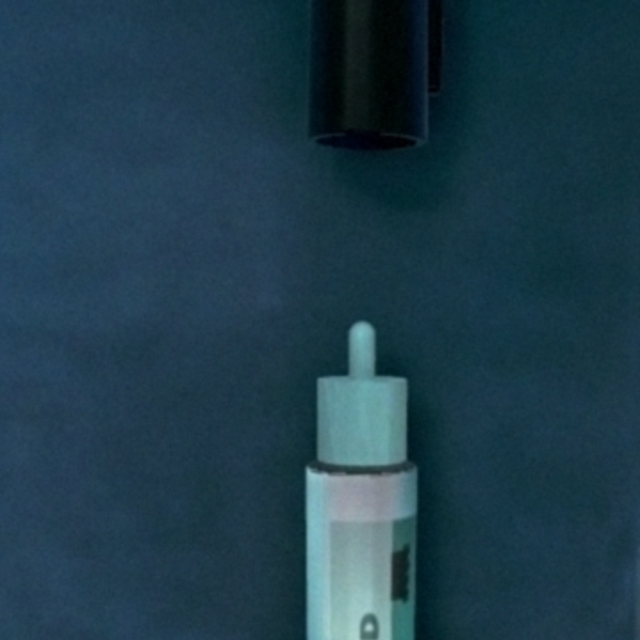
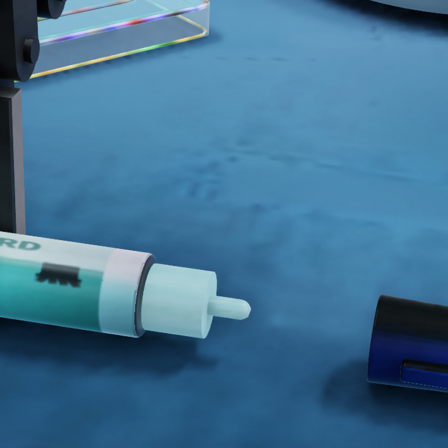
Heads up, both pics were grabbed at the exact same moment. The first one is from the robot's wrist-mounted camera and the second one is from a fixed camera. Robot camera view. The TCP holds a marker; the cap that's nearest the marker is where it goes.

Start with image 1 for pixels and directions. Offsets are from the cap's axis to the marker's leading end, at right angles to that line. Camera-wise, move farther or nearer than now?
Farther
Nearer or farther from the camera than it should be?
nearer
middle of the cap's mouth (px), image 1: (366, 141)
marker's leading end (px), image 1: (362, 321)
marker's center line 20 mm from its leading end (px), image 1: (361, 465)
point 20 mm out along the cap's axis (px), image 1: (365, 296)
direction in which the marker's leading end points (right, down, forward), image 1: [0.00, -0.97, -0.25]
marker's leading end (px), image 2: (250, 311)
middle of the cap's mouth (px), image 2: (373, 337)
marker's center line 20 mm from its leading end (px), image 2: (145, 295)
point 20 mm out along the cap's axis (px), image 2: (267, 321)
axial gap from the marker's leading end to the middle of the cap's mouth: 23 mm
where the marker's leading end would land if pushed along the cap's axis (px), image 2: (374, 329)
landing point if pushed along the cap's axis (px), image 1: (364, 140)
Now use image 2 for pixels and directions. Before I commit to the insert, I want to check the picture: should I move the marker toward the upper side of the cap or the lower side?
Move it toward the lower side in the picture.
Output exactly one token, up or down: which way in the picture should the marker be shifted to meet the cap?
down
